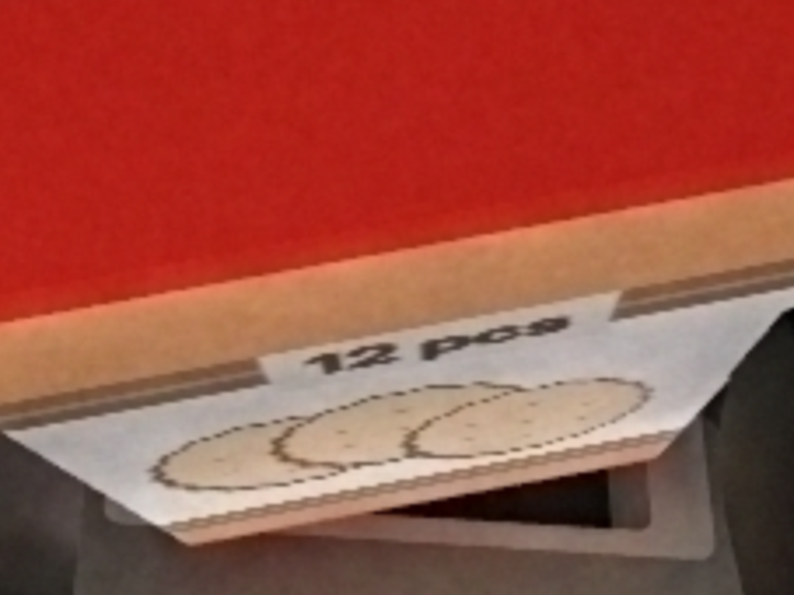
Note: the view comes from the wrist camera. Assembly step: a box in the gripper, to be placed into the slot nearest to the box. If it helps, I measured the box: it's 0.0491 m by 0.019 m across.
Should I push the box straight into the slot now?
No. Twist the box 13.8° clockwise, as seen from its rear end. Then push it straight in.
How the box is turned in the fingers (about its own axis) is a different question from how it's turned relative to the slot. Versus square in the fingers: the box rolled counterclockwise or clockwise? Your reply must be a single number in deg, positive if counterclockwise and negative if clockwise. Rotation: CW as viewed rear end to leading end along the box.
7.9
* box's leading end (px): x=400, y=411
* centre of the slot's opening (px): x=402, y=417
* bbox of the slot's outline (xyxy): [151, 313, 650, 531]
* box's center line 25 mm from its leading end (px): x=392, y=343
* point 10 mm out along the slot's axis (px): x=399, y=393
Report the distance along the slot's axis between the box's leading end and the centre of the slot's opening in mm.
Unclear when looking along the axis: probably 0 to 5 mm. A look from the side would help.
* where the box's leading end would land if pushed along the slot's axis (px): x=401, y=412
